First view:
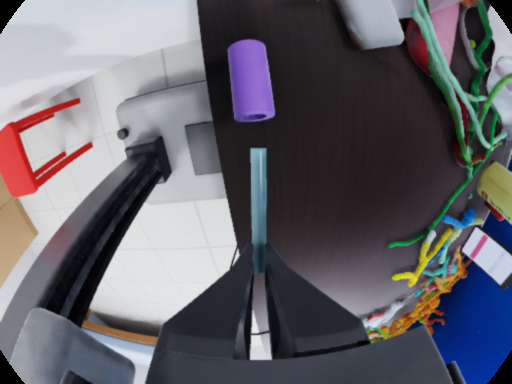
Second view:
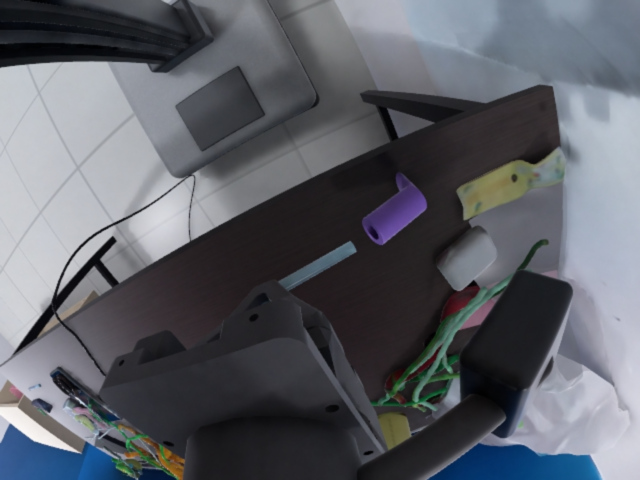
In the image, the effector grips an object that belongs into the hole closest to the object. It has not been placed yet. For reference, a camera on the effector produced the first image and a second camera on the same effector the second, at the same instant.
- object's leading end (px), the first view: (258, 148)
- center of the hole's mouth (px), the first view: (254, 117)
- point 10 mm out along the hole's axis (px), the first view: (257, 136)
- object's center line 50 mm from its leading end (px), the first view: (259, 243)
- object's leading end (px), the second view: (352, 246)
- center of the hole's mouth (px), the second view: (372, 232)
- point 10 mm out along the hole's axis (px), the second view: (360, 241)
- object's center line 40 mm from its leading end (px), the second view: (295, 279)
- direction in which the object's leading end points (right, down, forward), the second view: [0.86, -0.48, 0.19]
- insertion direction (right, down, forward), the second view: [0.79, -0.58, 0.20]
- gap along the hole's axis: 16 mm
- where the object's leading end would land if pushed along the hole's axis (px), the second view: (372, 231)
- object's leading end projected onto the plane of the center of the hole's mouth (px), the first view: (254, 117)

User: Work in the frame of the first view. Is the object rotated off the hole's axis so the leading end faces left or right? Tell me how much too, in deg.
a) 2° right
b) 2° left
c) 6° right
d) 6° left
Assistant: c

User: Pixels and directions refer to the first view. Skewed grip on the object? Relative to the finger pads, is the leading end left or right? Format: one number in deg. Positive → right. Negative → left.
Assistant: 0

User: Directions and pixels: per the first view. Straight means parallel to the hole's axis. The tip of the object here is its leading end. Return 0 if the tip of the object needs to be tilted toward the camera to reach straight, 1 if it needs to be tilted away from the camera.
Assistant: 1

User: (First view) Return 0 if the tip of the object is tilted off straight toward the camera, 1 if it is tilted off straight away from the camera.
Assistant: 0

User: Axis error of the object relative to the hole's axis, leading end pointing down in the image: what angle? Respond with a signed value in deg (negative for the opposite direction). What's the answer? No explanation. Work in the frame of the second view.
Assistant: 7
